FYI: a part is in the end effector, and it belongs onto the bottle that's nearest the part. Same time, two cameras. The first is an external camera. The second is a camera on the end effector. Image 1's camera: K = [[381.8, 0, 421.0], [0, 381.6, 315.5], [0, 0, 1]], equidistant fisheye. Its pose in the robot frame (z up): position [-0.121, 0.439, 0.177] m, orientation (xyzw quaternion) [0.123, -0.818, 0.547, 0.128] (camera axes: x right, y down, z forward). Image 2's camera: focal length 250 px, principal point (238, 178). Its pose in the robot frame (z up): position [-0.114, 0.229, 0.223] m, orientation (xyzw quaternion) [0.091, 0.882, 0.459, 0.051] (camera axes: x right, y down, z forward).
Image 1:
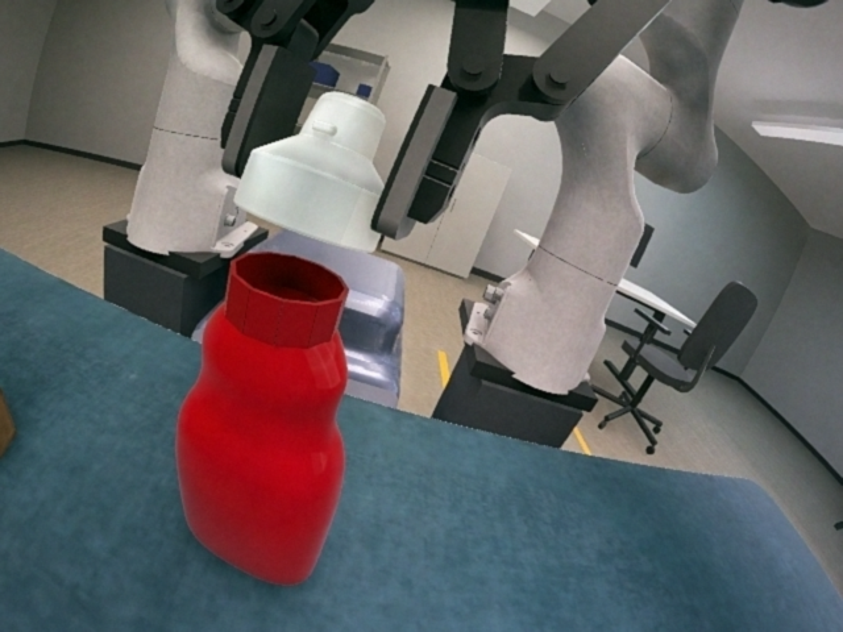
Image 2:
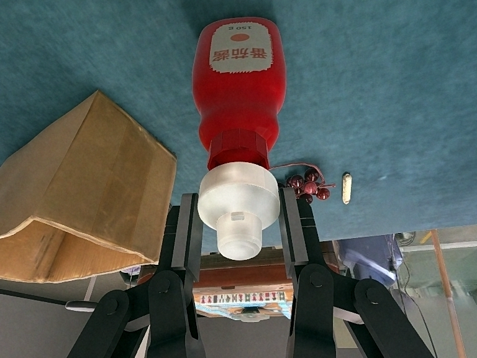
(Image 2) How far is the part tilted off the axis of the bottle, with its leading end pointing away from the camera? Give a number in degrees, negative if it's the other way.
9

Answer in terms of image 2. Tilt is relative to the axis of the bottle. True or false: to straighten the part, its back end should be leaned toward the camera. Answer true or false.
false

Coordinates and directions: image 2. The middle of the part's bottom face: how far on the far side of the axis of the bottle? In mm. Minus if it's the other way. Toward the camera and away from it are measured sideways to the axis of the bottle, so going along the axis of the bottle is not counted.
0.0

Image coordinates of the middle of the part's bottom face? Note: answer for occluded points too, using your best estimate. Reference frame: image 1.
(304, 224)

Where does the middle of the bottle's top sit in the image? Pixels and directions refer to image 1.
(290, 275)

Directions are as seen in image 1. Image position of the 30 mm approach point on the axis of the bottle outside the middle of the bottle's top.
(318, 173)

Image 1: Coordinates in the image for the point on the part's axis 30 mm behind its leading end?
(346, 123)

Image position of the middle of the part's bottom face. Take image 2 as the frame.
(238, 190)

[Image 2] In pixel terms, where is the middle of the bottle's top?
(238, 167)

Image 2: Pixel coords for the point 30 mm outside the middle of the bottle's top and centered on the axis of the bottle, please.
(237, 214)

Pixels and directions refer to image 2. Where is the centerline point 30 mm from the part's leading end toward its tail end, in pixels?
(239, 239)

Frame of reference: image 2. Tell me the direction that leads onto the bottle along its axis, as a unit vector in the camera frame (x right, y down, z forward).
[0.01, -0.82, 0.57]

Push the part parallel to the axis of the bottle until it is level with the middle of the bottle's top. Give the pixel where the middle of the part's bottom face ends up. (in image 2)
(239, 167)

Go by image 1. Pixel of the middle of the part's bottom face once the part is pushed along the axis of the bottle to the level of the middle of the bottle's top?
(291, 275)

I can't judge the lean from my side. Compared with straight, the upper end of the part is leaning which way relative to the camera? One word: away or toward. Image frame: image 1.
away

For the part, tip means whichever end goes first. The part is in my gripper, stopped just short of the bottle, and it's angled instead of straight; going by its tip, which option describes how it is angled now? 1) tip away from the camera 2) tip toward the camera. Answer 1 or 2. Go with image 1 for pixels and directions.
2
